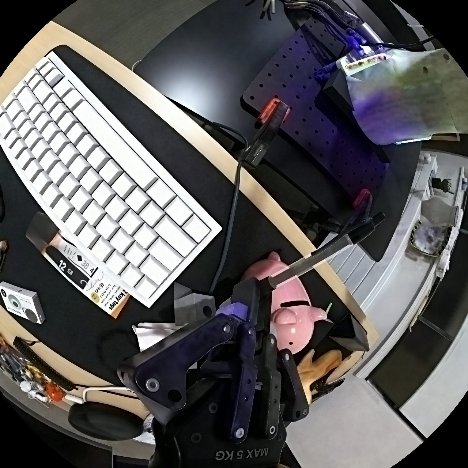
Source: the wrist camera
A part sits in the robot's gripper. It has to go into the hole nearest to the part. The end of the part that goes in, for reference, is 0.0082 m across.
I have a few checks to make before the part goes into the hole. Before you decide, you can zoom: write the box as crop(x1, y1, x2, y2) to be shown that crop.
crop(160, 260, 260, 360)
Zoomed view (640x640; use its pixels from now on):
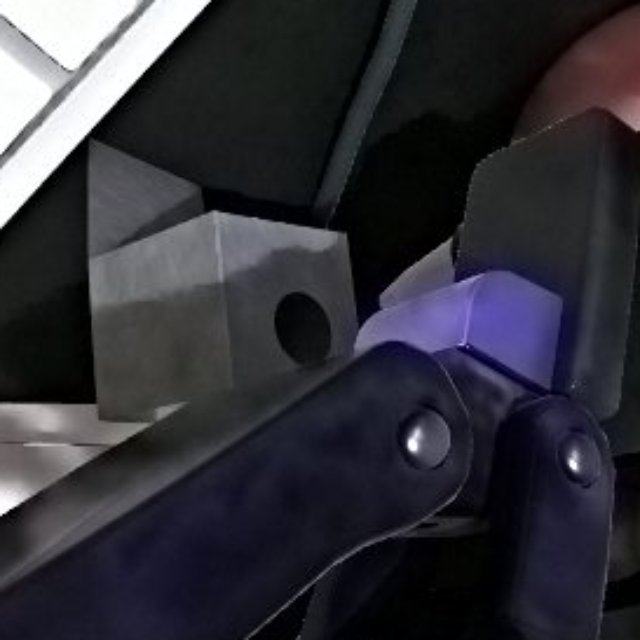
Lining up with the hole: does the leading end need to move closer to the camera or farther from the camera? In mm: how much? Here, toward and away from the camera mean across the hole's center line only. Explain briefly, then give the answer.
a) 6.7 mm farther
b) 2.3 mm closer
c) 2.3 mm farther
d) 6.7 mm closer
Leading end at (388, 304), hole at (303, 328)
Gap along the axis ≈ 14.6 mm
Pushed straight in, it lands at (315, 326)
Its miss has a component of 11.6 px farther from the camera
Scale that way ≈ 4.94 px/mm
Offset = 11.6 / 4.94 = 2.3 mm
=> b
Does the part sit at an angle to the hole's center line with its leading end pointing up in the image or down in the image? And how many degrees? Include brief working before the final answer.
Leading end at (388, 304)
10 mm back along its center line: (440, 281)
If it were straight, that would be at (444, 286)
The difference has a component of 6.5 px up in the image
At about 7.53 px/mm, that's 6.5 / 7.53 = 0.9 mm
Its tail end leans asin(0.9 / 10) = 5° that way, so its leading end points down in the image
=> Down, 5°
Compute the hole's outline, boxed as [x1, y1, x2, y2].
[274, 291, 331, 365]
